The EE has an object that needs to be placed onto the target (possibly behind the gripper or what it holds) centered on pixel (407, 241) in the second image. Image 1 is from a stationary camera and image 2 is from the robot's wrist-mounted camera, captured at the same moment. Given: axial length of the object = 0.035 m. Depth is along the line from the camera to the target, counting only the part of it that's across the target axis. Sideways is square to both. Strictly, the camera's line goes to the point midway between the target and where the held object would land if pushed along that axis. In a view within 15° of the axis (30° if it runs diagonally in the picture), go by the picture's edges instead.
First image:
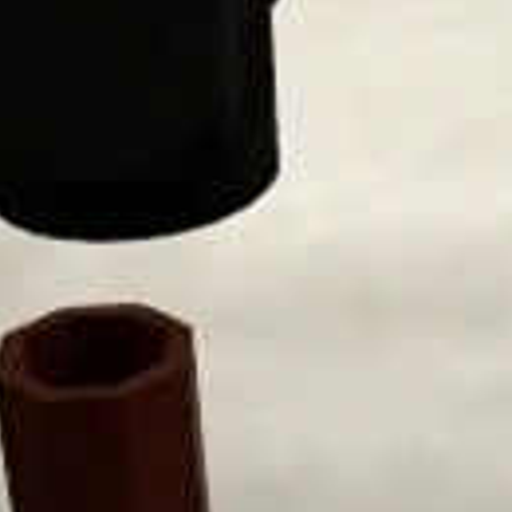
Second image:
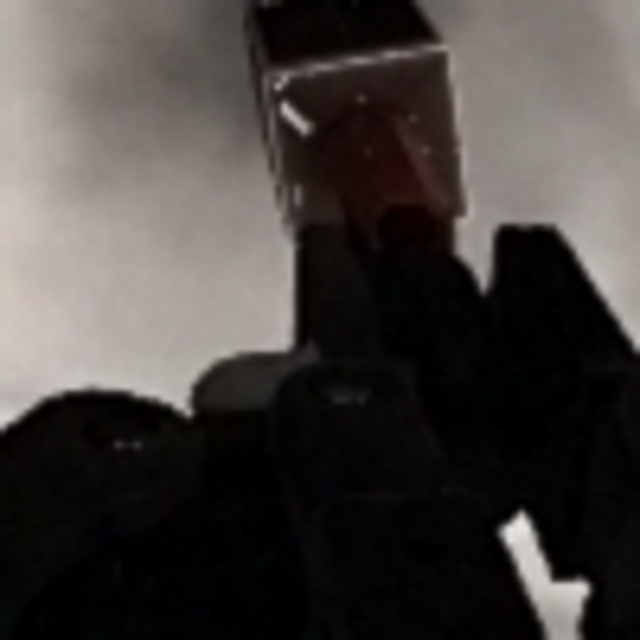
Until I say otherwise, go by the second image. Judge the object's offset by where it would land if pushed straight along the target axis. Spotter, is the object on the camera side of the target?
No
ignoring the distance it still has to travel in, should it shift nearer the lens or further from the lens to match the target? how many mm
nearer the lens, 3 mm
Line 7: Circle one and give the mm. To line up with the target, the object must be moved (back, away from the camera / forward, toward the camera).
Forward, toward the camera, 3 mm
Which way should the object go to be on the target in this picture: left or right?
right
